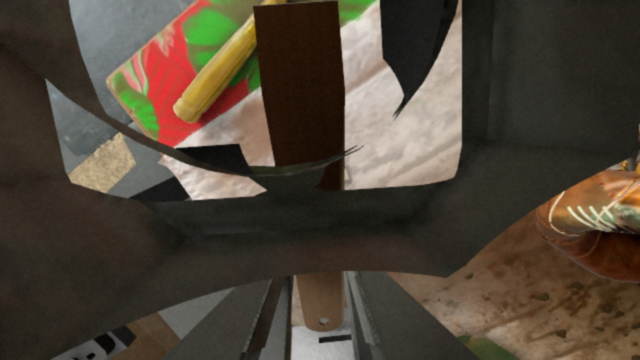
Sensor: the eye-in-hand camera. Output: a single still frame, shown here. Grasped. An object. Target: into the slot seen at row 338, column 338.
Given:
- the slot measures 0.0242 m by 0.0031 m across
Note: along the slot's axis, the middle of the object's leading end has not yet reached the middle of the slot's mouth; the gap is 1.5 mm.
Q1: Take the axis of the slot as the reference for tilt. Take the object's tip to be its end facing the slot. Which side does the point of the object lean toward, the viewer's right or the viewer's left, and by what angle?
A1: The viewer's left, 10.4°

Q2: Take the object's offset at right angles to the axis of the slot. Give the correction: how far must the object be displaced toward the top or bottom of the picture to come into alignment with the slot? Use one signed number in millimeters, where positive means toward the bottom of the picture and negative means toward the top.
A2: +4.1 mm

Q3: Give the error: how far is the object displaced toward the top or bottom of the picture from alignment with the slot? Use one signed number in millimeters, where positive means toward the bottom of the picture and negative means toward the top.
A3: -4.1 mm

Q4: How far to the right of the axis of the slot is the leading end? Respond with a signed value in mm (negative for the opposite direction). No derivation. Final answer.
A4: -7.8

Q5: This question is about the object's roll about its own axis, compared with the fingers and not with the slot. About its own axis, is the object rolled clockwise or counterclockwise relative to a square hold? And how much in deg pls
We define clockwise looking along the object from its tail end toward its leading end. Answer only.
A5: Counterclockwise, 0.2°

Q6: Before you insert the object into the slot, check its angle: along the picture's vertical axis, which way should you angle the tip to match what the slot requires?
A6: Up

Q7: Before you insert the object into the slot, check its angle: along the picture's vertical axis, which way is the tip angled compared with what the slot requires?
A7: Down

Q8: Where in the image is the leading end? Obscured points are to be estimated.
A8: (325, 330)

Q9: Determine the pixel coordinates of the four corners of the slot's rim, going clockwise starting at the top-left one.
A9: (318, 337), (358, 333), (359, 339), (318, 343)

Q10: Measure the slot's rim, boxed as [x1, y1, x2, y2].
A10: [318, 333, 359, 343]

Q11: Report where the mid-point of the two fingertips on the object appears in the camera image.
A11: (316, 236)

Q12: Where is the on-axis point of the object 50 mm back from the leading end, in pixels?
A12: (320, 284)

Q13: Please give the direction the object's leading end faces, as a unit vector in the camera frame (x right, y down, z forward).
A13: [0.05, 0.79, 0.62]

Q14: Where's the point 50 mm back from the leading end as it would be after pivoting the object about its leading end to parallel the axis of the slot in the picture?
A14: (301, 298)

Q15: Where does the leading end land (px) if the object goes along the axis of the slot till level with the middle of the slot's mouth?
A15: (325, 331)

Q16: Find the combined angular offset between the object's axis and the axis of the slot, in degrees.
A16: 12.6°
